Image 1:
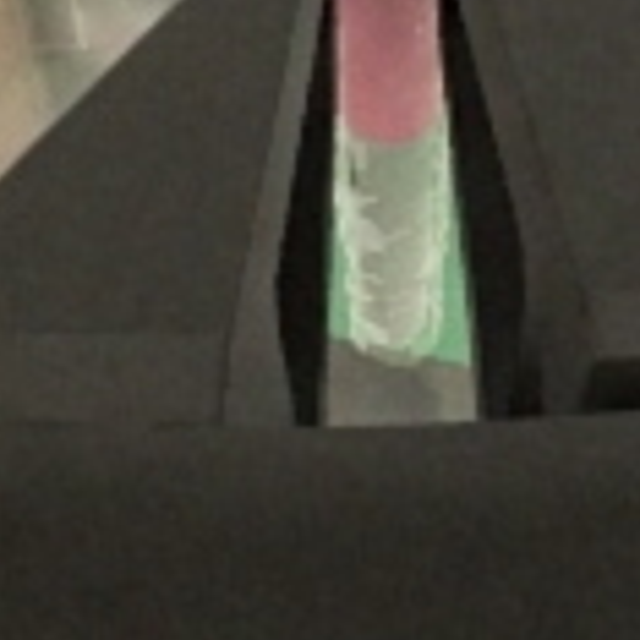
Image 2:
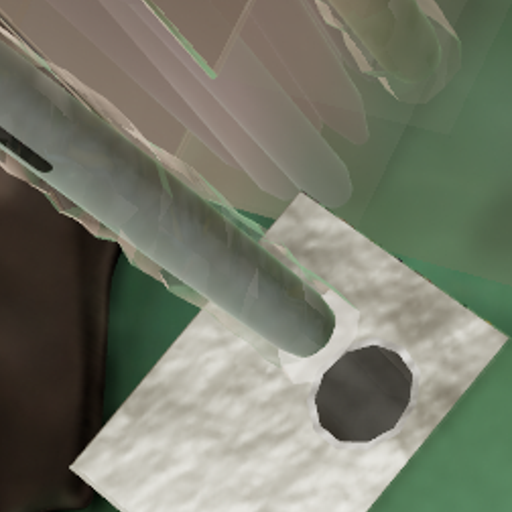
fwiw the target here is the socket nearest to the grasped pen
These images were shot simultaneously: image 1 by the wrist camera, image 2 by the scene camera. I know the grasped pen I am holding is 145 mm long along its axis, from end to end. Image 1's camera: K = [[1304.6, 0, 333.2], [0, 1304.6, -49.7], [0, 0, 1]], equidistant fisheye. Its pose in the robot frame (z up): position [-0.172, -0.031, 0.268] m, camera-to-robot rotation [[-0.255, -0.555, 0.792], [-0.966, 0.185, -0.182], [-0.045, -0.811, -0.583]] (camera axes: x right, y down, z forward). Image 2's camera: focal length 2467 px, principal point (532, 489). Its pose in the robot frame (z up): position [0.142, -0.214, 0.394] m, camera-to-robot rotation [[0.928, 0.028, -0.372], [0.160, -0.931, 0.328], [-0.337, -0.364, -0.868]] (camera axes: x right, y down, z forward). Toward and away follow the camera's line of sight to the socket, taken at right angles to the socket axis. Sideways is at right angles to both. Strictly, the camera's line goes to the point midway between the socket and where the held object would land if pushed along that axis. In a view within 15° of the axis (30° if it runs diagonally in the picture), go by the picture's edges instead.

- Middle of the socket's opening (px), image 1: (398, 414)
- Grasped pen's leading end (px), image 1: (396, 326)
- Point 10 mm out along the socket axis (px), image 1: (398, 384)
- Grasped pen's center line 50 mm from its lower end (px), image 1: (392, 204)
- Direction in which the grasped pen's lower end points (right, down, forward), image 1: [0.05, 0.61, 0.79]
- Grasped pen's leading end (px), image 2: (318, 336)
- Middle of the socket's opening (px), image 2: (363, 393)
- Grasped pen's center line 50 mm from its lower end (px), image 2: (96, 168)
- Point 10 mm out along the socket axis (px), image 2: (339, 369)
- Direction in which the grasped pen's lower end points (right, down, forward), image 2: [0.57, 0.43, 0.70]
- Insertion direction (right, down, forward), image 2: [0.34, 0.36, 0.87]
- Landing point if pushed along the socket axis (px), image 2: (378, 398)
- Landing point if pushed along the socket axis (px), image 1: (397, 401)
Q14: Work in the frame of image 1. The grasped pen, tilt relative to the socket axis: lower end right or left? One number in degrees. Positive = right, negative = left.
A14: 0
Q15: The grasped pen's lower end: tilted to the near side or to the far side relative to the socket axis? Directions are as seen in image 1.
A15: Far side
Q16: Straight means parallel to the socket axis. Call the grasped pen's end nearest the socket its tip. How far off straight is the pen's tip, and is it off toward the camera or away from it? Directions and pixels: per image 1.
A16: 17°, away from the camera
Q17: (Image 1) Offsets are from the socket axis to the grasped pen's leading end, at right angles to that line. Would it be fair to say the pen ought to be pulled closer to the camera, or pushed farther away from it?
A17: pulled
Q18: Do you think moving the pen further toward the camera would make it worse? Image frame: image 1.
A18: No
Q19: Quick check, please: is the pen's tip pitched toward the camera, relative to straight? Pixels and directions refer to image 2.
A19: Yes
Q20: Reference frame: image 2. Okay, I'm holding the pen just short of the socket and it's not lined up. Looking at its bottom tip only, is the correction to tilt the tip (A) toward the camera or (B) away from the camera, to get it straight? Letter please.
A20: B
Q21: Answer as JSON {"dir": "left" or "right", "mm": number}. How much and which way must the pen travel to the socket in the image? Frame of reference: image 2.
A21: {"dir": "left", "mm": 1.3}
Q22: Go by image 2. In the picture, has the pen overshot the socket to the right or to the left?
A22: It has overshot to the right.
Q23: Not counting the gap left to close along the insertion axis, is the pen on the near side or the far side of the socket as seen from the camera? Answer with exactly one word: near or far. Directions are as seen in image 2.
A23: near
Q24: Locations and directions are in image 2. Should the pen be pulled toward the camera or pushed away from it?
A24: pushed
